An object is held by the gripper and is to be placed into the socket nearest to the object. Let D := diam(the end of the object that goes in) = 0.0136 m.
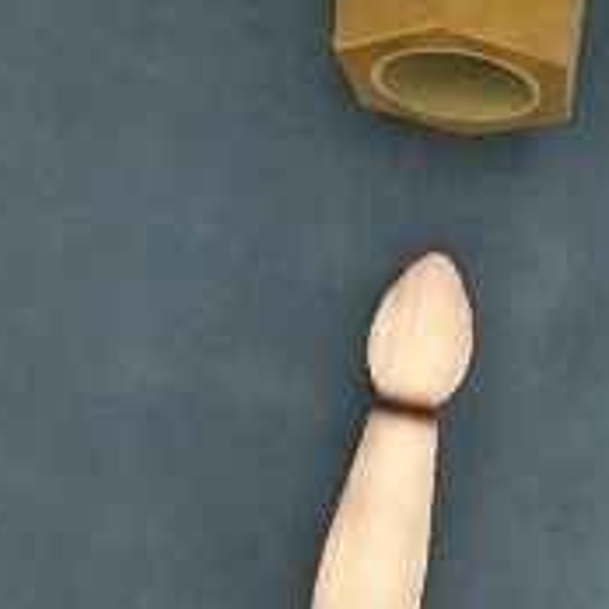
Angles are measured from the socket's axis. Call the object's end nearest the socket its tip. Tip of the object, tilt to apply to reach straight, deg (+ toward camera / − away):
-10°
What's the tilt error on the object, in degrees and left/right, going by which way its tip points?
5° right
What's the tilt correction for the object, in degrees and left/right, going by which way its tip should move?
5° left
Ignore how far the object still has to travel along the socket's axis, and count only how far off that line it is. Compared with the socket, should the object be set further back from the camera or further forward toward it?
Further forward
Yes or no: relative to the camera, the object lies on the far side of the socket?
Yes
